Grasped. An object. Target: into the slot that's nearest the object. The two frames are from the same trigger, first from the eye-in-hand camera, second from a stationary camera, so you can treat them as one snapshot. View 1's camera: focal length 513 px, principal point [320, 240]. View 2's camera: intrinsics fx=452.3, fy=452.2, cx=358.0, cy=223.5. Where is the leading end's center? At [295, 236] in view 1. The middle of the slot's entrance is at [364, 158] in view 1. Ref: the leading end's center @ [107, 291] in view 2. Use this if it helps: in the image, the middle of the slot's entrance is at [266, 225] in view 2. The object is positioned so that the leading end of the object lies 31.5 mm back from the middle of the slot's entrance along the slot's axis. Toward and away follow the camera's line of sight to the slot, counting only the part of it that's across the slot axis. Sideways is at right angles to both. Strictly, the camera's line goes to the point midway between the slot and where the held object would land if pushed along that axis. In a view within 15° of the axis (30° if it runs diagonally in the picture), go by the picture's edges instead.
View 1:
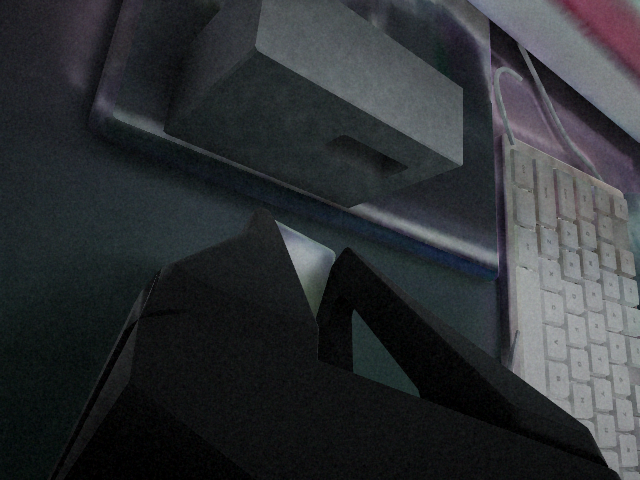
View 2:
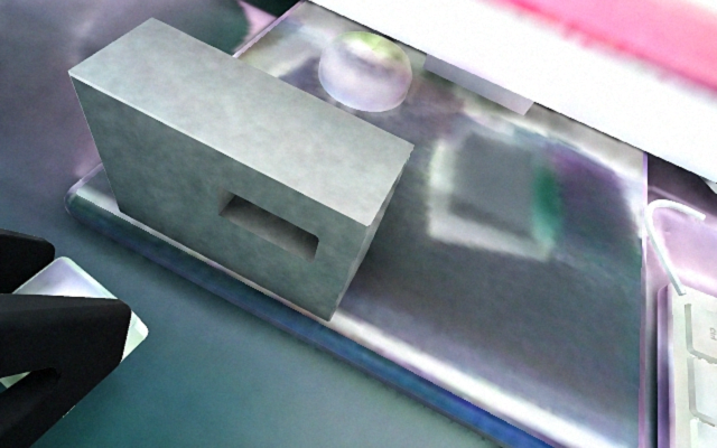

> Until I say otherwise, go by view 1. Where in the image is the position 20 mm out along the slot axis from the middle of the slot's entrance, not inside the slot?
[360, 217]
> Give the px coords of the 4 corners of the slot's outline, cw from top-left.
[316, 148], [344, 133], [410, 167], [381, 179]
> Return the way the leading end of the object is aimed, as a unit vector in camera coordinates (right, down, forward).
[0.29, -0.89, 0.35]
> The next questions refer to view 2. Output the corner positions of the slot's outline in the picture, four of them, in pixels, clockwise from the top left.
[216, 184], [319, 237], [312, 264], [218, 214]
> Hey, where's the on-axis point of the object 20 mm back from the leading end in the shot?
[21, 365]
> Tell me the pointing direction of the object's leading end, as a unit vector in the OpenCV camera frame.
[0.58, -0.66, 0.49]
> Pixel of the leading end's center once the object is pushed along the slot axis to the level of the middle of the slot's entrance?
[196, 196]
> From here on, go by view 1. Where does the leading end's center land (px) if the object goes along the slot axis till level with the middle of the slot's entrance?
[306, 136]
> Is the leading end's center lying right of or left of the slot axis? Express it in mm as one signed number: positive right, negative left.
-18
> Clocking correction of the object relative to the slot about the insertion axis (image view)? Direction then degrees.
CW 6.1 deg
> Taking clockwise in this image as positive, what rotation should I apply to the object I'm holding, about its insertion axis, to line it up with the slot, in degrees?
+6.1°
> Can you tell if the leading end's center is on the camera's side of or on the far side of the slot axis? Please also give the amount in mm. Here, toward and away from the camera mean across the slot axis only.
camera's side, 10 mm
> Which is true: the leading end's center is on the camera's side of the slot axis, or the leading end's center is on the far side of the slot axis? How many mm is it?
camera's side, 10 mm
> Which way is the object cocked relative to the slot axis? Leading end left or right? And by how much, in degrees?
right, 11.6 degrees
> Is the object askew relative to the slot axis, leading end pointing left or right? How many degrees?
right, 11.6 degrees
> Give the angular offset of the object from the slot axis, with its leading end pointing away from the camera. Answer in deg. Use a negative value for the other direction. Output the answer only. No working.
2.0
